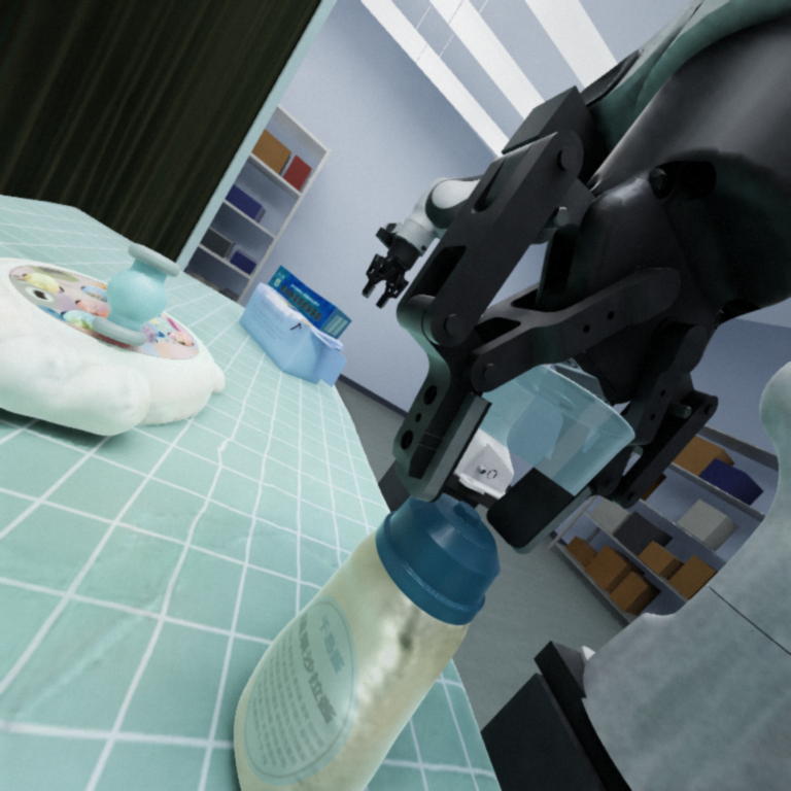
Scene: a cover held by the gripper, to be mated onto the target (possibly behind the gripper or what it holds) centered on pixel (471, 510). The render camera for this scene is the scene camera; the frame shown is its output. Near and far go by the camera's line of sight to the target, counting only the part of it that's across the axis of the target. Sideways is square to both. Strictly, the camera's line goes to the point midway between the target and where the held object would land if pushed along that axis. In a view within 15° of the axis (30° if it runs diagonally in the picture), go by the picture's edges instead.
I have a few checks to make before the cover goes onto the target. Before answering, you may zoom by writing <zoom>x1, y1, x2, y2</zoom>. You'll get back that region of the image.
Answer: <zoom>430, 360, 650, 580</zoom>
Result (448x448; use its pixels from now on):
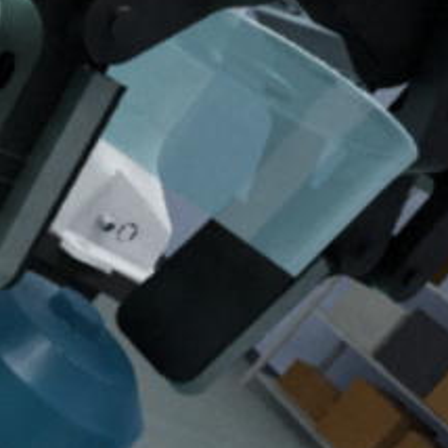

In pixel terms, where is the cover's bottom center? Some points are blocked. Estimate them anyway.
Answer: (168, 187)

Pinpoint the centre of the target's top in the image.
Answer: (84, 305)

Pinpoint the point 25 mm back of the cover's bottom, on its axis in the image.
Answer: (253, 72)

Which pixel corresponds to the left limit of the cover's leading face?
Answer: (59, 109)

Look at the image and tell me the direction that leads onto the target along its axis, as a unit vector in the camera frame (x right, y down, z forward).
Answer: [-0.58, 0.80, 0.16]

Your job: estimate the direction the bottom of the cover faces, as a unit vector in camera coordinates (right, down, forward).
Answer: [-0.58, 0.81, 0.06]

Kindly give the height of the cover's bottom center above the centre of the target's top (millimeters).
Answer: 27.9 mm

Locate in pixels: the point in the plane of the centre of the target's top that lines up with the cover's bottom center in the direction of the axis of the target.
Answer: (73, 305)

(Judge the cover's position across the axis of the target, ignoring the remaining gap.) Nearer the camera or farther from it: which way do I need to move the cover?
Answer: Farther from it.

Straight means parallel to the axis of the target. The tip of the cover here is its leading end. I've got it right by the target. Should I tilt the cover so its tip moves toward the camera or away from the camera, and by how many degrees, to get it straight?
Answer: Tip away from the camera, 5.1°

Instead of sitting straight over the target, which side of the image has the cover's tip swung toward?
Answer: Right

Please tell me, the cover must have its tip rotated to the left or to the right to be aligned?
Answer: To the left.
